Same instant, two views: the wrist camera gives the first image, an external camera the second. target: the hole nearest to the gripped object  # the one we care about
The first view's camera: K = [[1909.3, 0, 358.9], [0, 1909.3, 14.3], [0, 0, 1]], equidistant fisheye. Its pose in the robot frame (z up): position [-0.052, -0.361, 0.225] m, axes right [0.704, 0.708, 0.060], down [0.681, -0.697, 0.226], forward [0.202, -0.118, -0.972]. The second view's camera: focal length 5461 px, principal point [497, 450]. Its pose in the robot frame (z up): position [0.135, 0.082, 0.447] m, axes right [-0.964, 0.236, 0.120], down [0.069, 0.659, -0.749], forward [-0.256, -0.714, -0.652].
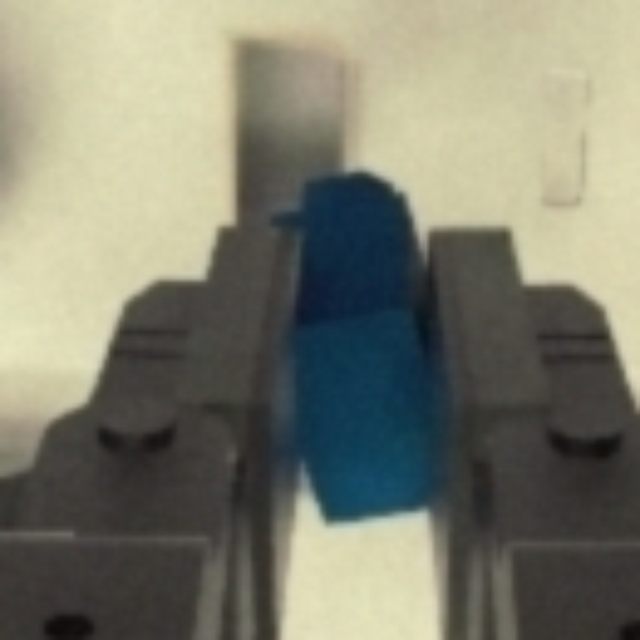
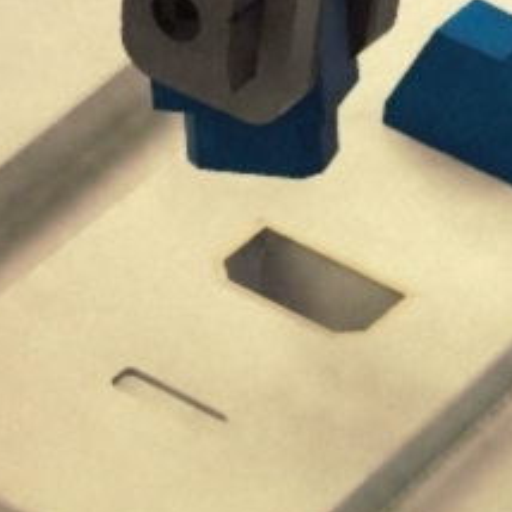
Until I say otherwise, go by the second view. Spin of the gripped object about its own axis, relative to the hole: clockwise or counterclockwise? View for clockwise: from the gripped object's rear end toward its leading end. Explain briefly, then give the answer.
Across its leading end, its midline runs from [192, 152] to [329, 166]
Matched to the hole, that would run from [200, 144] to [321, 174]
So it's rolled about 14° counterclockwise
Answer: Counterclockwise

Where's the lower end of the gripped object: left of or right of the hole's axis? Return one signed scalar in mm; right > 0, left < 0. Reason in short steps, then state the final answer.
Leading end at [260, 159], hole at [309, 282]
Gap along the axis ≈ 20.1 mm
Pushed straight in, it lands at [244, 292]
Its miss has a component of 62.9 px left
Scale that way ≈ 8.5 px/mm
Offset = 62.9 / 8.5 = 7.4 mm
Answer: -7.4

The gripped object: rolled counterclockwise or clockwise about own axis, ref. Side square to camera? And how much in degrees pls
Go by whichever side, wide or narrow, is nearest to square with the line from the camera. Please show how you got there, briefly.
Across its leading end, its midline runs from [192, 152] to [329, 166]
Square to the camera, that would run from [188, 165] to [332, 153]
So it's rolled about 21° clockwise
Answer: 21 degrees clockwise

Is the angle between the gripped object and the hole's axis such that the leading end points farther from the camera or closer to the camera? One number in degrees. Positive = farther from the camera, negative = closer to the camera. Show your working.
Leading end at [260, 159]
10 mm back along its center line: [254, 82]
If it were straight, that would be at [268, 90]
The difference has a component of 8.8 px farther from the camera
At about 5.29 px/mm, that's 8.8 / 5.29 = 1.7 mm
Its rear end leans asin(1.7 / 10) = 10° that way, so its leading end points closer to the camera
Answer: -10

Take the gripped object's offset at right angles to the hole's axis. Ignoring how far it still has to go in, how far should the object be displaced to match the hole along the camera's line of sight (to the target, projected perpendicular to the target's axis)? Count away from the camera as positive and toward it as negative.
+3.3 mm

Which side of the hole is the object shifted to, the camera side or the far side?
The camera side, 3.3 mm.
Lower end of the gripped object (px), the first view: [366, 247]
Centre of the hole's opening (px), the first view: [290, 135]
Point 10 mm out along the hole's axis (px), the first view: [293, 165]
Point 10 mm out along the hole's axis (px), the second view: [317, 217]
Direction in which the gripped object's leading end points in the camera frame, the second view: [0.05, 0.86, 0.51]
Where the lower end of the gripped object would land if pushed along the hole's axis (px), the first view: [353, 180]

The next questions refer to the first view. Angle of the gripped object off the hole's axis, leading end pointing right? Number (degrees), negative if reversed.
5

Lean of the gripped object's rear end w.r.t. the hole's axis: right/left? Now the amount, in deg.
5 degrees left
